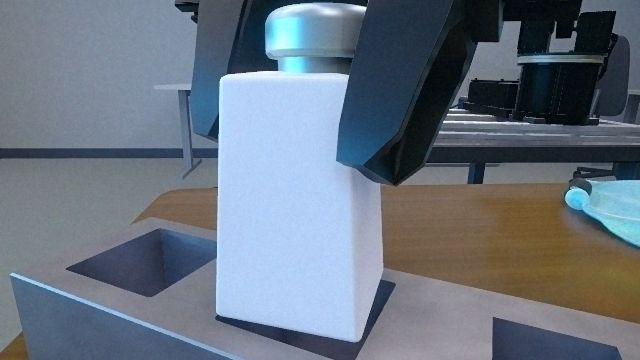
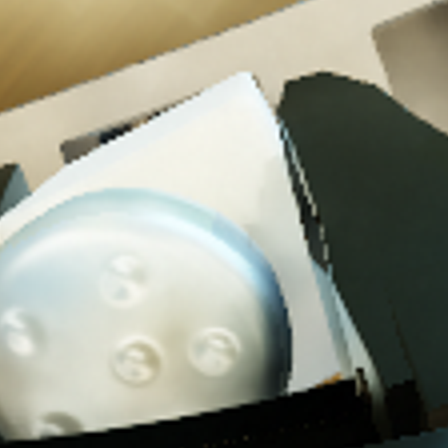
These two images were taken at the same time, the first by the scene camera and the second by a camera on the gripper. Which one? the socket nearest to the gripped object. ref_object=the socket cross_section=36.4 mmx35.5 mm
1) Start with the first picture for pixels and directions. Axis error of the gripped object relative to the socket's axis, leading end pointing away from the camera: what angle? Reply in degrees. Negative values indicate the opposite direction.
-1
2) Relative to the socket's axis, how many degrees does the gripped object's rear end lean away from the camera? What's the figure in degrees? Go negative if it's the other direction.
1
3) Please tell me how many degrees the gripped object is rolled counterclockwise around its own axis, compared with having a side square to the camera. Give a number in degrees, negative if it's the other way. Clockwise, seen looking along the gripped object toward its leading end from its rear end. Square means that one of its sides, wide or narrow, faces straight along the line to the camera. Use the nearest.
-17
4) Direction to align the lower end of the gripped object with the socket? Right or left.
Right
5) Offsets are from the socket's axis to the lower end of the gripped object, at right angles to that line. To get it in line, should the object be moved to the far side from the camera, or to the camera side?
To the camera side, 1.9 mm.
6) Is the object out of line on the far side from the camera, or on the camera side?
On the far side from the camera, 1.9 mm.
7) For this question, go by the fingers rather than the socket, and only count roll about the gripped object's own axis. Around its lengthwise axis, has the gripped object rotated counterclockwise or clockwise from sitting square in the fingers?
Counterclockwise
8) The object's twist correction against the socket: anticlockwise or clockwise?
The twist correction is clockwise.
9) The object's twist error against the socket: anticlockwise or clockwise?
The twist error is anticlockwise.
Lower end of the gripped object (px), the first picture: [308, 291]
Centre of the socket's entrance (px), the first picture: [312, 299]
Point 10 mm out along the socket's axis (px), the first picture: [313, 265]
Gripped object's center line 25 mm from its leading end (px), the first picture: [309, 201]
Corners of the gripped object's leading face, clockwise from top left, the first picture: [272, 255], [383, 271], [364, 346], [214, 316]
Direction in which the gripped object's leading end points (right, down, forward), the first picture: [-0.01, 0.97, 0.25]
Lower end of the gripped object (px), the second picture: [202, 213]
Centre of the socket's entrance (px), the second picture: [190, 208]
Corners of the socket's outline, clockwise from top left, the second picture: [53, 144], [254, 71], [329, 266], [128, 336]
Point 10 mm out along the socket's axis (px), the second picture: [186, 217]
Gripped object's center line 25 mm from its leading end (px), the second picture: [196, 244]
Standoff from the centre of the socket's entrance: 1.2 mm
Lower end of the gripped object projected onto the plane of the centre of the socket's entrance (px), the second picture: [203, 212]
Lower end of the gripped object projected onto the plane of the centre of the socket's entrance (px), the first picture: [308, 295]
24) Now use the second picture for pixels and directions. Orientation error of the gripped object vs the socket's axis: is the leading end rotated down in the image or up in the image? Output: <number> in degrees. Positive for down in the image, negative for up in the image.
-1
